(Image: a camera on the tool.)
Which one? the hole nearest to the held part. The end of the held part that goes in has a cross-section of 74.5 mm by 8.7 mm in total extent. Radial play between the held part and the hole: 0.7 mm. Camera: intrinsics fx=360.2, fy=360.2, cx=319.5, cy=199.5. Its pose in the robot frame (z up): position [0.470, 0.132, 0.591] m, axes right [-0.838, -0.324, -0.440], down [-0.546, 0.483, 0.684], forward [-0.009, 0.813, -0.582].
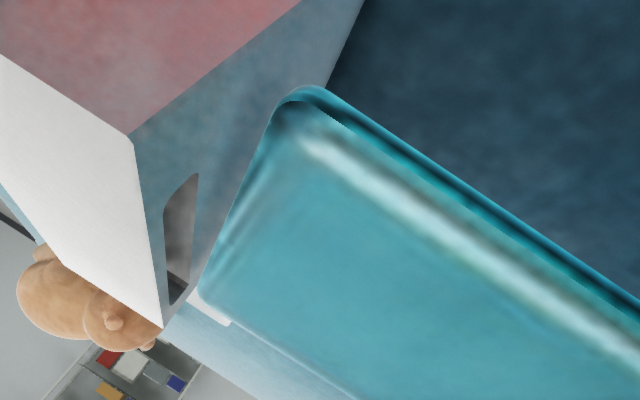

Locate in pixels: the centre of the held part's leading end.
[227, 214]

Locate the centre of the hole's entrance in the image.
[180, 259]

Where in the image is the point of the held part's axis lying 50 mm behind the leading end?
[413, 331]

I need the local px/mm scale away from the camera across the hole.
0.9

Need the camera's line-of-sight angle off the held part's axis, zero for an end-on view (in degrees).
80°

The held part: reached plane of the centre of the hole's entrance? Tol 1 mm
no

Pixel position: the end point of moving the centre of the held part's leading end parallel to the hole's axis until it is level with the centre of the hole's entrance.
[203, 198]

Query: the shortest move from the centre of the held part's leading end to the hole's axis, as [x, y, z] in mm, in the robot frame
[0.0, 22.6, 7.5]

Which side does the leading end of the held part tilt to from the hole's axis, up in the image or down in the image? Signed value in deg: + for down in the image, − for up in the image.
1

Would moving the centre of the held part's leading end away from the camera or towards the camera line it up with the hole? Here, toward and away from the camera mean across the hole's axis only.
away

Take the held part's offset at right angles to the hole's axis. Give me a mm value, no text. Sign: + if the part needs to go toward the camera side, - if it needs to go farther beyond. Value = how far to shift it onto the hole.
-18.5

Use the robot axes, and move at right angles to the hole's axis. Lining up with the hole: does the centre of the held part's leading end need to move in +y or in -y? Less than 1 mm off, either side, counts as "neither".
+y

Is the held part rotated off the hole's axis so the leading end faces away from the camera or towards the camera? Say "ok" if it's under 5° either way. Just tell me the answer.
ok

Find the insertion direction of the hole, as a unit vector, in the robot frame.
[1.00, 0.00, 0.00]

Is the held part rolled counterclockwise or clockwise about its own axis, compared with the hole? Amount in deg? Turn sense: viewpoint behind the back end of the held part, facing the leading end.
clockwise, 13°
